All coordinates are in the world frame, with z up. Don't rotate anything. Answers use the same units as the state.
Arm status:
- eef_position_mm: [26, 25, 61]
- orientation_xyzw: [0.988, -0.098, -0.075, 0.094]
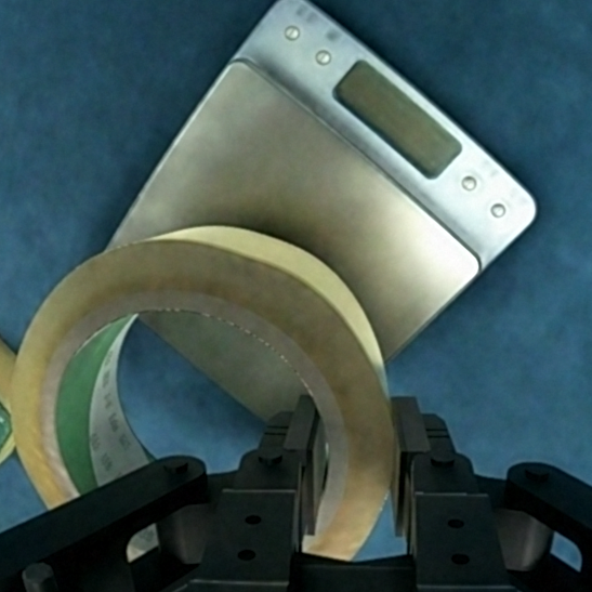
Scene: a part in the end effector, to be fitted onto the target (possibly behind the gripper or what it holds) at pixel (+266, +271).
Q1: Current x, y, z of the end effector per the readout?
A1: [26, 25, 61]

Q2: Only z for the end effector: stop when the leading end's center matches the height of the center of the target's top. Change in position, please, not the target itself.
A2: [0, 0, -17]

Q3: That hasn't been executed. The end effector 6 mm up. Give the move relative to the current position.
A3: [0, 0, 6]
